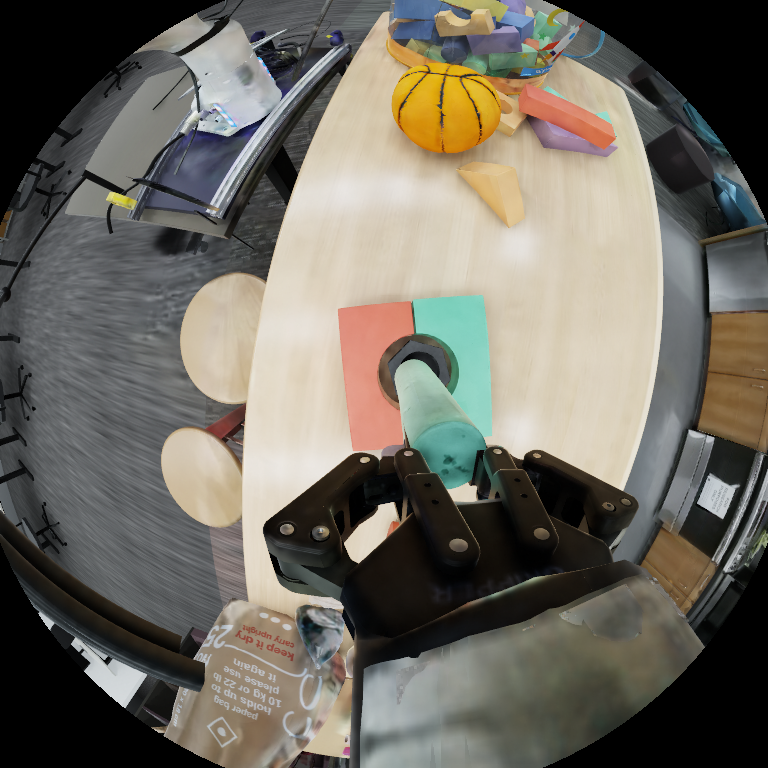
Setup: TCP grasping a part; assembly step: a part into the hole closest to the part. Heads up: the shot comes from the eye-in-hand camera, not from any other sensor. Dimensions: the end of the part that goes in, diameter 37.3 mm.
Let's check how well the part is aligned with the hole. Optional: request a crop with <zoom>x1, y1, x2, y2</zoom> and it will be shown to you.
<zoom>350, 340, 470, 460</zoom>
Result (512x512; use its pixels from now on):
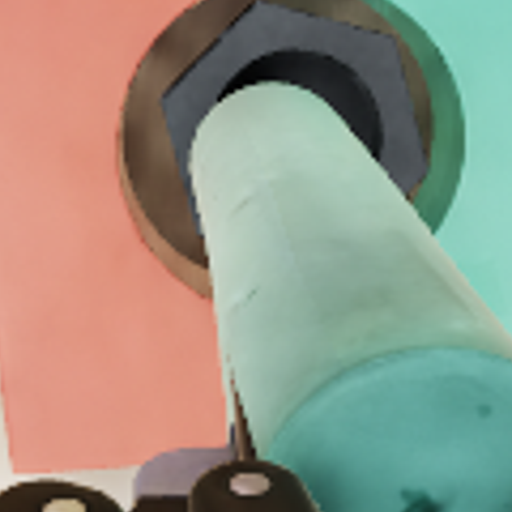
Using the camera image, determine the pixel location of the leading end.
[271, 162]
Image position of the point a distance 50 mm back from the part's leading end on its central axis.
[300, 226]
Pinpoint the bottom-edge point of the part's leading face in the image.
[268, 240]
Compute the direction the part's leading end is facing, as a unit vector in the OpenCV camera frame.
[-0.01, -0.26, 0.97]
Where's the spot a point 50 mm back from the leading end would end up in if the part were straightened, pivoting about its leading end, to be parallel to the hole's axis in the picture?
[292, 187]
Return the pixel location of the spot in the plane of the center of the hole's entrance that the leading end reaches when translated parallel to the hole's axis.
[267, 158]
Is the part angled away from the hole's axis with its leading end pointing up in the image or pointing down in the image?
Up
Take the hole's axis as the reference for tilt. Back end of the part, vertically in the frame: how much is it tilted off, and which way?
9°, down
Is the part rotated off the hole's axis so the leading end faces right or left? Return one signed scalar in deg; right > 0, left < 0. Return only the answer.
-2
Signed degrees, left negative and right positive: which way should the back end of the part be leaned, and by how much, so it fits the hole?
-2°
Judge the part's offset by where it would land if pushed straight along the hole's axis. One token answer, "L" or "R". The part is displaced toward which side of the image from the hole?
L
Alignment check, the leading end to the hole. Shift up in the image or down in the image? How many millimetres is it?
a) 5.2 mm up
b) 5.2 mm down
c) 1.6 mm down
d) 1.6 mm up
a
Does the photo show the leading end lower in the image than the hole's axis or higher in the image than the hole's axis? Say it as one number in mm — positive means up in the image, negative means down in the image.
-5.2
